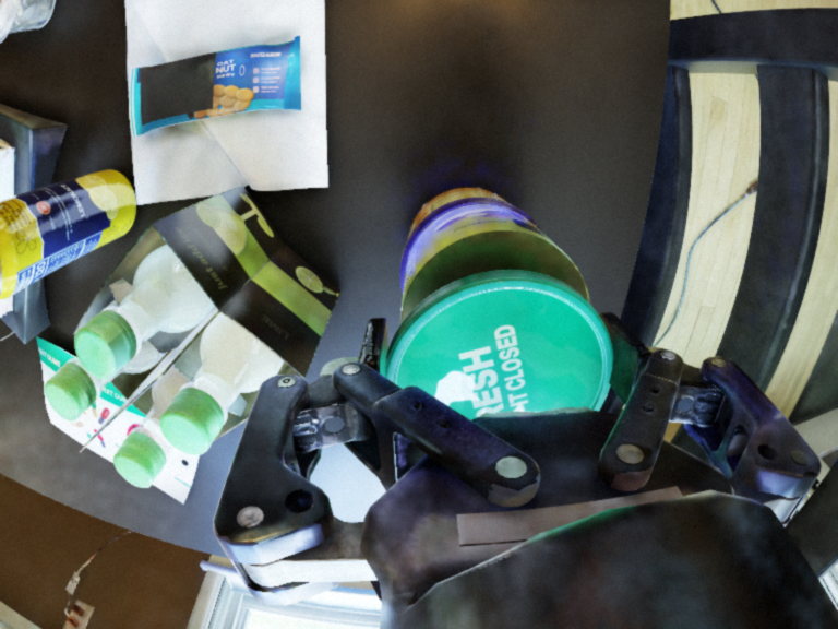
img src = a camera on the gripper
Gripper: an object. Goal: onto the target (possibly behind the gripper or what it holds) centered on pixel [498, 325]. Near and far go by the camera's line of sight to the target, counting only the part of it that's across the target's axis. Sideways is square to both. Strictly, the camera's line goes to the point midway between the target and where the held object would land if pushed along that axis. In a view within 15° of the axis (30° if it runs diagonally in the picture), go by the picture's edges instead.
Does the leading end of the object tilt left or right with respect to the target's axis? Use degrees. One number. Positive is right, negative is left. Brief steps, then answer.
Leading end at (500, 379)
10 mm back along its center line: (504, 395)
If it were straight, that would be at (504, 395)
The difference has a component of 0.1 px right
At about 2.78 px/mm, that's 0.1 / 2.78 = 0.0 mm
Its back end leans asin(0.0 / 10) = 0° that way
=> 0
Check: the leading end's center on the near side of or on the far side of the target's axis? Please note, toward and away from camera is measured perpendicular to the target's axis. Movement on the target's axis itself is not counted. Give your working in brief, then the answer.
Leading end at (500, 379), target at (498, 325)
Gap along the axis ≈ 27.1 mm
Pushed straight on, it lands at (490, 344)
Its miss has a component of 15.6 px to the far side
Scale that way ≈ 2.02 px/mm
Offset = 15.6 / 2.02 = 7.7 mm
=> far side
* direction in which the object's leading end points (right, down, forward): [0.00, -0.43, 0.90]
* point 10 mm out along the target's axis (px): (502, 336)
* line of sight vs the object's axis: 36°
